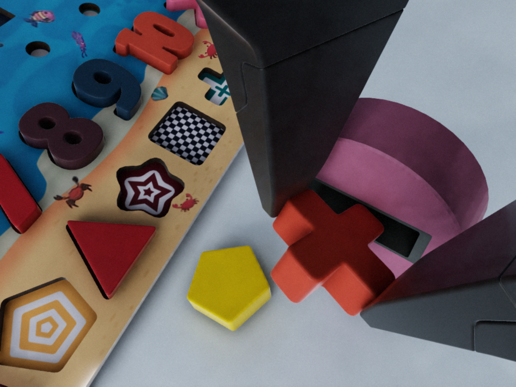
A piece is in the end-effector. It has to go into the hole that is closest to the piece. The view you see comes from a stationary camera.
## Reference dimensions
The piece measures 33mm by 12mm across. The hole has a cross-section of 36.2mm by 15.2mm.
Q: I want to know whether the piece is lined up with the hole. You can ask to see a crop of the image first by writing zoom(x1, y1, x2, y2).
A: zoom(226, 97, 516, 387)
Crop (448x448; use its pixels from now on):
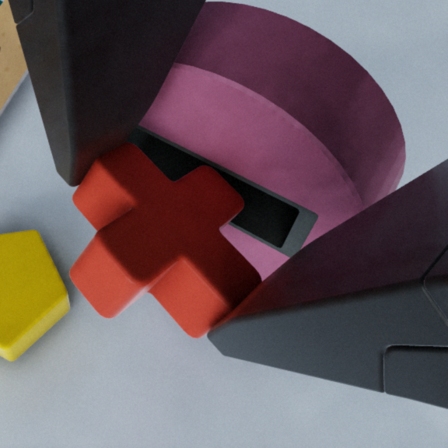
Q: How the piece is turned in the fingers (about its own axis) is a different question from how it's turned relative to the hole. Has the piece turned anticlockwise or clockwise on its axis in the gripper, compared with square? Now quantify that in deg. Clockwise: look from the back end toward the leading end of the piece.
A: 1 degree clockwise
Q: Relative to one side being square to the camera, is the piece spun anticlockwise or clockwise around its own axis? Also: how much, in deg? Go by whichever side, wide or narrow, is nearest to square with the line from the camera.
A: 9 degrees anticlockwise
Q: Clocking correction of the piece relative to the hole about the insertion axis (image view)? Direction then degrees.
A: CCW 15 deg
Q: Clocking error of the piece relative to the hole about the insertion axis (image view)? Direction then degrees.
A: CW 15 deg
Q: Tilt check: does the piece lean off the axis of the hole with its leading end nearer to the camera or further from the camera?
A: further
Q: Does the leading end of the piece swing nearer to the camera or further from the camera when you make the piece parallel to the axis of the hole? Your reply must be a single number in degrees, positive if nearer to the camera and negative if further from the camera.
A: 21
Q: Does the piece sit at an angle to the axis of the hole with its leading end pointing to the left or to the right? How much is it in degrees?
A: 12 degrees right
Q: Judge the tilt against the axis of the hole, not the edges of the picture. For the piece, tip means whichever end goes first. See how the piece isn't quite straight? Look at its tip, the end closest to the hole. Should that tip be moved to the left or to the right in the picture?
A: Left
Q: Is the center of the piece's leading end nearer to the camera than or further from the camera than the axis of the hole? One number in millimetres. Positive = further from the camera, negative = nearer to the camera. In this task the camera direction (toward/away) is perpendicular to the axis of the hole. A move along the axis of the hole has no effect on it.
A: -3
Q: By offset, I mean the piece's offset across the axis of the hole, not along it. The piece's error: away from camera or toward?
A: Toward the camera.
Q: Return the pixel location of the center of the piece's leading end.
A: [211, 199]
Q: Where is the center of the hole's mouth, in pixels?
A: [202, 184]
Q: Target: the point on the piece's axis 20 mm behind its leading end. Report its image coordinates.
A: [148, 244]
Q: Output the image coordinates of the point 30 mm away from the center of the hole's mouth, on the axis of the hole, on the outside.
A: [118, 302]
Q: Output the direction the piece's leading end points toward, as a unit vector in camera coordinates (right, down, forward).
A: [0.71, -0.32, 0.63]
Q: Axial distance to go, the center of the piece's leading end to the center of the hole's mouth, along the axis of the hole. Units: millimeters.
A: 4 mm
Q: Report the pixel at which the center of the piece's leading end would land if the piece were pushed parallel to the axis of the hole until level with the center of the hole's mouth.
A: [220, 185]
